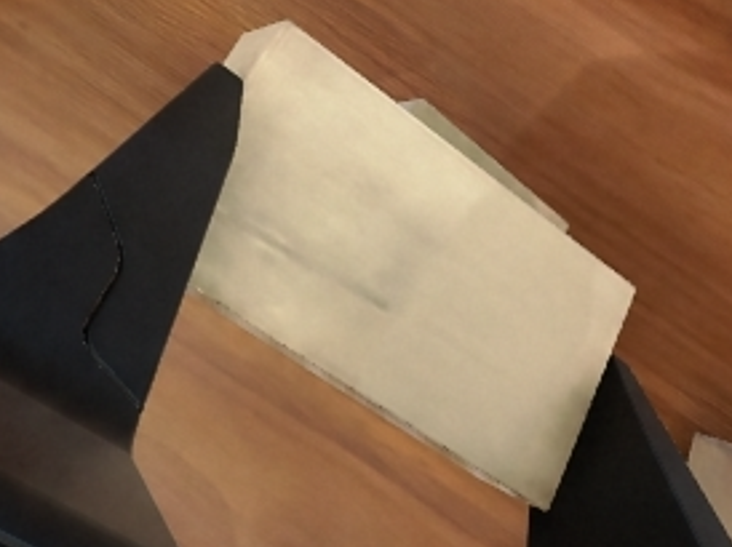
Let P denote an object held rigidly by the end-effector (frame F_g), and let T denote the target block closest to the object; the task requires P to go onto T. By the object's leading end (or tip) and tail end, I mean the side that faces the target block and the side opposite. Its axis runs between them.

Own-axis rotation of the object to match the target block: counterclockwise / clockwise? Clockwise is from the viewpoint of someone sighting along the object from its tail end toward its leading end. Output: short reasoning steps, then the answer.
Across its leading end, its midline runs from [306, 369] to [417, 162]
Matched to the target block, that would run from [297, 362] to [425, 169]
So it's rolled about 6° counterclockwise
Answer: clockwise
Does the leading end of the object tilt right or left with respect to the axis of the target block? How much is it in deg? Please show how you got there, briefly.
Leading end at [365, 260]
10 mm back along its center line: [403, 269]
If it were straight, that would be at [372, 271]
The difference has a component of 31.7 px right
At about 8.34 px/mm, that's 31.7 / 8.34 = 3.8 mm
Its tail end leans asin(3.8 / 10) = 22° that way, so its leading end points left
Answer: left, 22 degrees
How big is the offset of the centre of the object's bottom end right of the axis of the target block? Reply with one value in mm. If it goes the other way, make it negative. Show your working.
Leading end at [365, 260], target block at [433, 240]
Gap along the axis ≈ 15.5 mm
Pushed straight on, it lands at [355, 246]
Its miss has a component of 77.7 px left
Scale that way ≈ 6.84 px/mm
Offset = 77.7 / 6.84 = 11.4 mm
Answer: -11.4
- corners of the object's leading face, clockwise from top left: [243, 31], [569, 276], [481, 480], [103, 239]
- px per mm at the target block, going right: 6.8
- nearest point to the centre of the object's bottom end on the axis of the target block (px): [451, 253]
